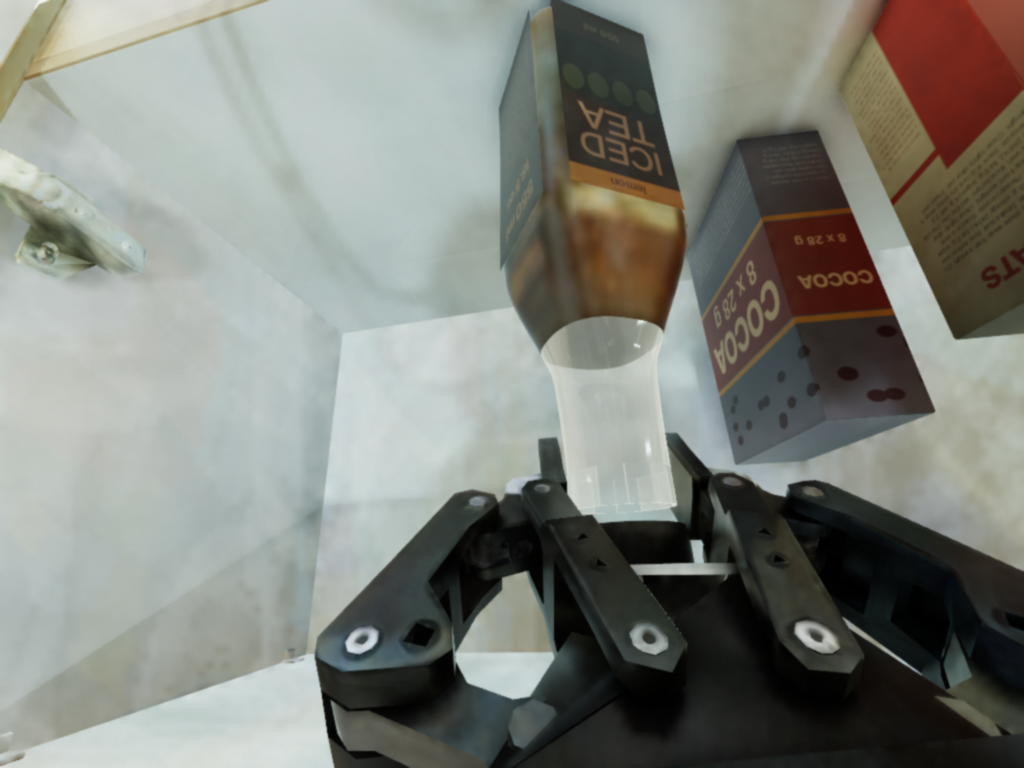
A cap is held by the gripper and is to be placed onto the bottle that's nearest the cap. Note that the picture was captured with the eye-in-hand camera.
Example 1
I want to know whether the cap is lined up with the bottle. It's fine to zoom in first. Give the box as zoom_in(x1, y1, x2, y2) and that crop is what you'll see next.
zoom_in(490, 440, 670, 620)
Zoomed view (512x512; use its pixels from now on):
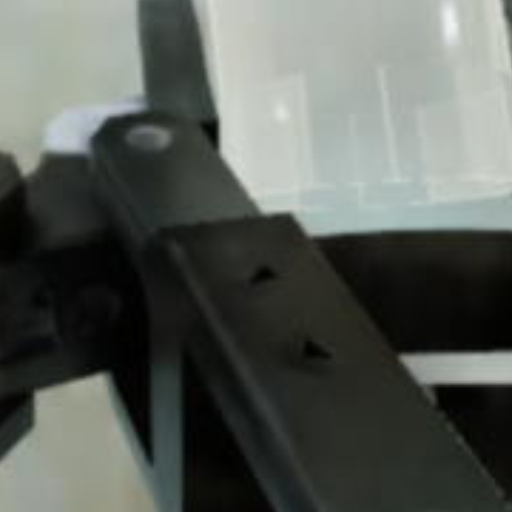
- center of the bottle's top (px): (377, 196)
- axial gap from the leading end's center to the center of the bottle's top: 6 mm
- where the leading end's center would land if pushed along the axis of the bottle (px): (368, 196)
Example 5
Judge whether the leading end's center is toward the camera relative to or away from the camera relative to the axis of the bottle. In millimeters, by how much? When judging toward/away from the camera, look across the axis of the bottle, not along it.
Hard to tell from this view: probably between 5 mm toward and 13 mm away. A closer look or another angle would help.
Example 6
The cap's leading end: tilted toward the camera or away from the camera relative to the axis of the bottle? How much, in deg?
away, 4 deg
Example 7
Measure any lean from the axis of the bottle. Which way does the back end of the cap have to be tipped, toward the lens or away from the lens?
Away from the lens
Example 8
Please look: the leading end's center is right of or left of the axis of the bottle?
left
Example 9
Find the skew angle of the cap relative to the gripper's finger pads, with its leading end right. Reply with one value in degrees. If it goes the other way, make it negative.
0
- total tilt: 4 deg
